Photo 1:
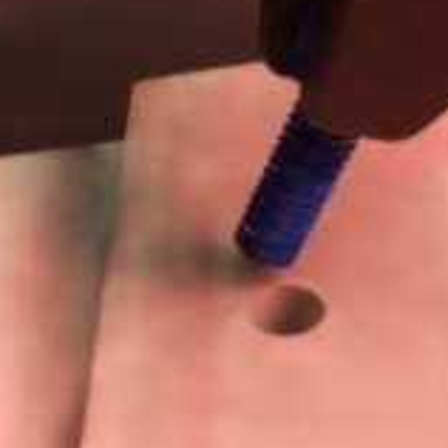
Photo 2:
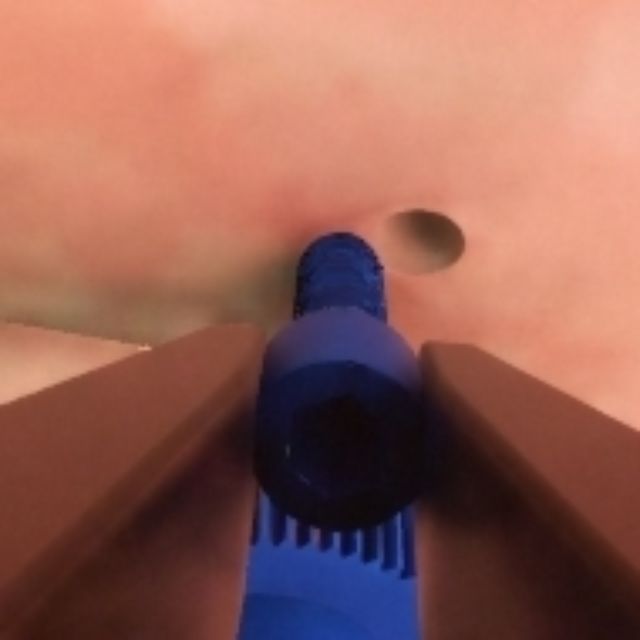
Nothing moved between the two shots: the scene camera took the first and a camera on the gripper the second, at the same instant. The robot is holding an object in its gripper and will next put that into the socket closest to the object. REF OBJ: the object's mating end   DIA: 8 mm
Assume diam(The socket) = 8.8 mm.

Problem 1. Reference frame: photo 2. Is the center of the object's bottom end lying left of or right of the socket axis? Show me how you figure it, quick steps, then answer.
Leading end at (340, 273), socket at (417, 244)
Gap along the axis ≈ 3.6 mm
Pushed straight in, it lands at (340, 244)
Its miss has a component of 76.3 px left
Scale that way ≈ 10.34 px/mm
Offset = 76.3 / 10.34 = 7.4 mm
So: left

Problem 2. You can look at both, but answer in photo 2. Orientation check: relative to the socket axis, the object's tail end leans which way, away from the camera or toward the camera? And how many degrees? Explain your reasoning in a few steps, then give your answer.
If it were straight, the object would be seen about 49° from end-on
It's seen about 24° from end-on
Its tail end leans 49 - 24 = 25° toward the camera, so its leading end points away from the camera
So: toward, 25°
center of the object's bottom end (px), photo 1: (263, 249)
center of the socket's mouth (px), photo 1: (283, 309)
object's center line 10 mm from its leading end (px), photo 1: (299, 176)
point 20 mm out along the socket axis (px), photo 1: (286, 153)
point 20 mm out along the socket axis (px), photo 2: (431, 435)
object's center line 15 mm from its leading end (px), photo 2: (339, 352)
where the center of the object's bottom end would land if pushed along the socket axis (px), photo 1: (263, 273)
